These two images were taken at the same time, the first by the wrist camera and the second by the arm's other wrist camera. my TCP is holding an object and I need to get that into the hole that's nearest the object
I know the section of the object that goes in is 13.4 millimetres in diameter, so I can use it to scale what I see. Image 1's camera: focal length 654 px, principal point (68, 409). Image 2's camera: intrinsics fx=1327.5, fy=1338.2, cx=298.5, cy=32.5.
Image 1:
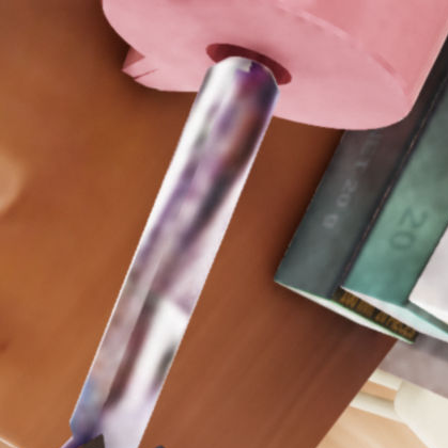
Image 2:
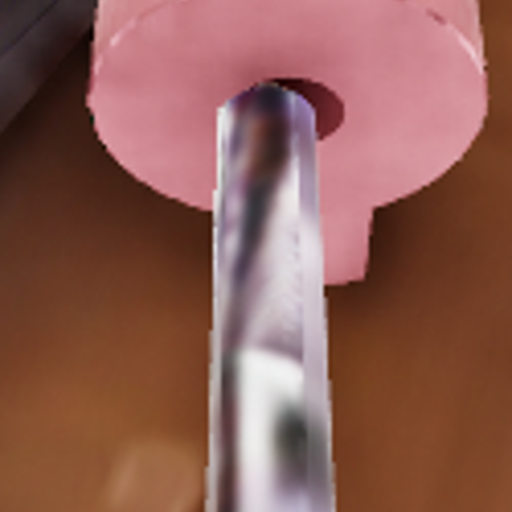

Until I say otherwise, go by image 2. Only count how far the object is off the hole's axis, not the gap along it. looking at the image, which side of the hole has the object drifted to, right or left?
left
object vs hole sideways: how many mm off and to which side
3 mm, left
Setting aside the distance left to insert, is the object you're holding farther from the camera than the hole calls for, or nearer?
Nearer
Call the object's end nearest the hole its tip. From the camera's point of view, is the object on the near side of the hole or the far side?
The near side.
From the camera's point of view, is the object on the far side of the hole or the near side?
The near side
